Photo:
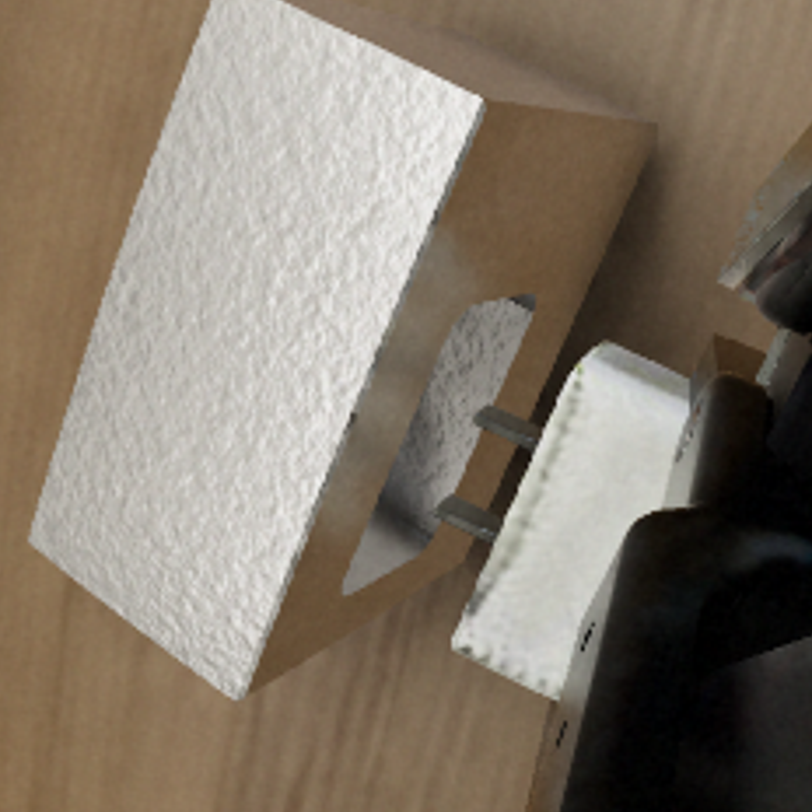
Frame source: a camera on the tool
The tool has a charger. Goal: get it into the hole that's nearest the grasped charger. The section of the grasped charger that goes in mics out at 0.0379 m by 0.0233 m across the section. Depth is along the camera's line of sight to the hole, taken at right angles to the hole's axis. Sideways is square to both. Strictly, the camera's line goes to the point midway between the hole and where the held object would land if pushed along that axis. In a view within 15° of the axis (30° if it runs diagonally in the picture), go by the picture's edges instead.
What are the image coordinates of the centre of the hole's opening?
[442, 442]
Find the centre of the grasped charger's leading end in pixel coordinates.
[459, 458]
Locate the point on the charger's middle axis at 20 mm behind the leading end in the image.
[612, 531]
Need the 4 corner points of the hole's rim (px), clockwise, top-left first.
[459, 308], [544, 289], [429, 549], [333, 604]
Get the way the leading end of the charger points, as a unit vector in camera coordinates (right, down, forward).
[-0.90, -0.40, 0.16]
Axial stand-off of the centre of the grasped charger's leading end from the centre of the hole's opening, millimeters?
6.0 mm
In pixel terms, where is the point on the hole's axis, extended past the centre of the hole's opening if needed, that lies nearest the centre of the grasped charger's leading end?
[481, 465]
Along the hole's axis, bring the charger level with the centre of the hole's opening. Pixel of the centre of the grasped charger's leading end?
[418, 434]
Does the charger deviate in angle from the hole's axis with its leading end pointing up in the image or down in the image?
down
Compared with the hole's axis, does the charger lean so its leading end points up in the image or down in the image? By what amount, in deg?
down, 4°
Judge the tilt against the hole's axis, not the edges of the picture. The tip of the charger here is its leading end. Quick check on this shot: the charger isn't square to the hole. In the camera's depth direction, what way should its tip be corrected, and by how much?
Away from the camera, 8°
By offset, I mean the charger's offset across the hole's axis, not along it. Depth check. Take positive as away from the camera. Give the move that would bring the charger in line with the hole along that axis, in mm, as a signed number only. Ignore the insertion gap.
+9.9
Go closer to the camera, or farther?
Farther.
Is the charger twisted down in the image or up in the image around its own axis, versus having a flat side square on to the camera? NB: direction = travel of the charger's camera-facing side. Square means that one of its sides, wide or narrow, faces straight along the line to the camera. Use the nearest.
down
